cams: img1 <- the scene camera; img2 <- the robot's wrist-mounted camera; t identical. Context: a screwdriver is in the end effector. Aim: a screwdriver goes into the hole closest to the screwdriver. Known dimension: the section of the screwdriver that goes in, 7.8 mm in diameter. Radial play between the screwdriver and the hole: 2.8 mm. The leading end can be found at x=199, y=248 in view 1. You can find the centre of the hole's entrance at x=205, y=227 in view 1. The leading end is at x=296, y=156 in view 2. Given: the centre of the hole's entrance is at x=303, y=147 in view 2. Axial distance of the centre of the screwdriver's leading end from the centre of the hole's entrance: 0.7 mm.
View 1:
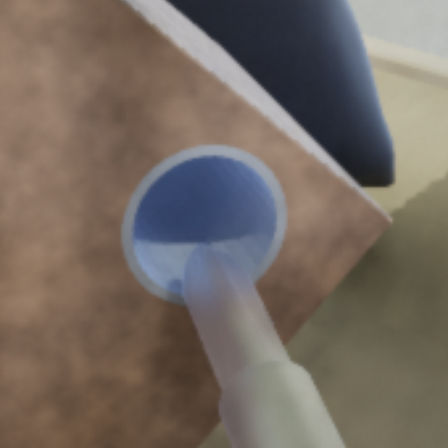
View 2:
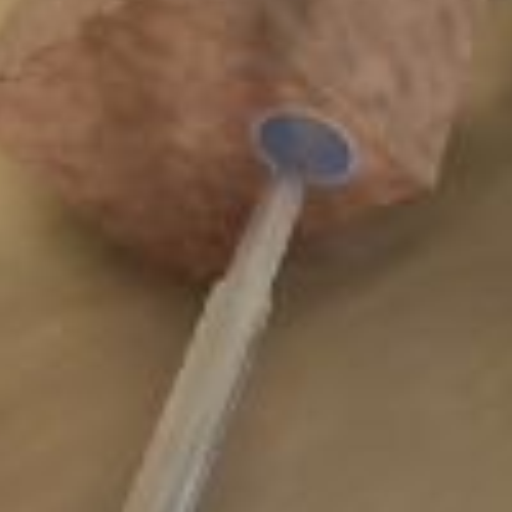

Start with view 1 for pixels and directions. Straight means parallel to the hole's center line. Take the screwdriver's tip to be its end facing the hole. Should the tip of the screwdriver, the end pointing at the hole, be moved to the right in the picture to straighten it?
No

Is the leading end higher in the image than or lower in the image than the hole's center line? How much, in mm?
Lower, 1.6 mm

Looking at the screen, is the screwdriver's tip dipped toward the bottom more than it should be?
No

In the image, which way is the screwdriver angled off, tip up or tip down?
Tip up
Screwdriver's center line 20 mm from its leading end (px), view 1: x=260, y=384
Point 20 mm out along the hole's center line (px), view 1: x=277, y=328
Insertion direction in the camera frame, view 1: [-0.29, -0.53, 0.79]
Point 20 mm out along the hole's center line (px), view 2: x=261, y=263
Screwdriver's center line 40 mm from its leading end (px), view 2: x=195, y=419
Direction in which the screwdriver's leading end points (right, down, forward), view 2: [0.34, -0.81, 0.48]
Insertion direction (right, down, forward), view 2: [0.30, -0.73, 0.61]
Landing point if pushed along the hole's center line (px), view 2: x=297, y=152
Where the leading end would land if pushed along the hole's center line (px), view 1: x=197, y=245
